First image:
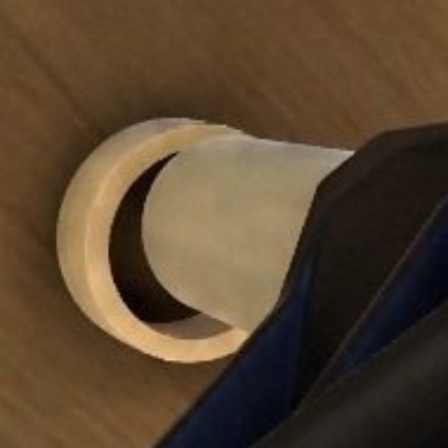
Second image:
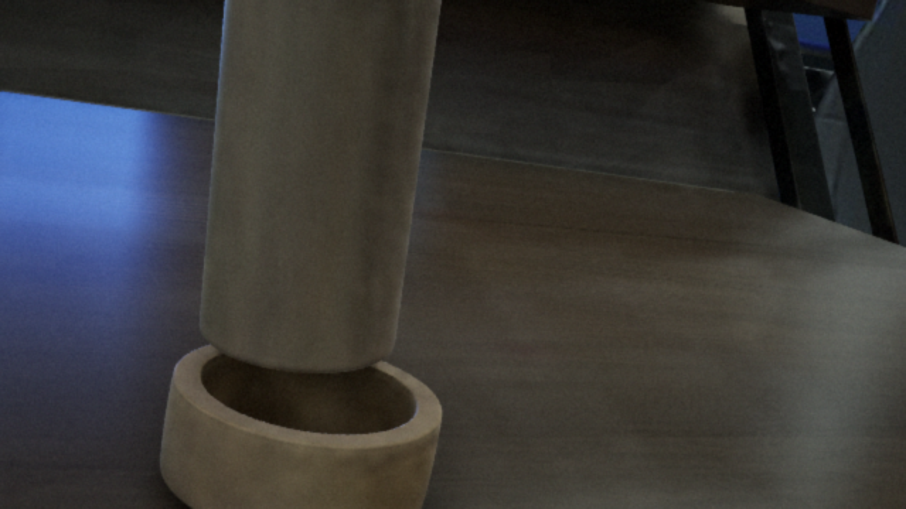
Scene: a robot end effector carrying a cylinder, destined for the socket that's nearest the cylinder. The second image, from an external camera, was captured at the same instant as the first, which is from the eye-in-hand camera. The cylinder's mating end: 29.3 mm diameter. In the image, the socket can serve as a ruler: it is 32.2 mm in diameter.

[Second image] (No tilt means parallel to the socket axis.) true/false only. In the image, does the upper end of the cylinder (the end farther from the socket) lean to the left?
true
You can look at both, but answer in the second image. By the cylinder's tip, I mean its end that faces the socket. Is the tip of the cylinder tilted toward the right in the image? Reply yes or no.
yes
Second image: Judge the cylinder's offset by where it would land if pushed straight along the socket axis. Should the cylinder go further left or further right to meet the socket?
right
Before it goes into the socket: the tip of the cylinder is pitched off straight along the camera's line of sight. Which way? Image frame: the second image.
Away from the lens
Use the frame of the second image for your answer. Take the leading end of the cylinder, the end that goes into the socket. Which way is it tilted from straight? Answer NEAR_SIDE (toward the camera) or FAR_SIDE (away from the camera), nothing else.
FAR_SIDE
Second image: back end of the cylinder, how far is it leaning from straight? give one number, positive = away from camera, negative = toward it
-3°
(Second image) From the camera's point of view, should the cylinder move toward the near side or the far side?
Toward the near side.
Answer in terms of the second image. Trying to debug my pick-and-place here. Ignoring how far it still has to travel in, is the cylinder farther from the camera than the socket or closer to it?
Farther
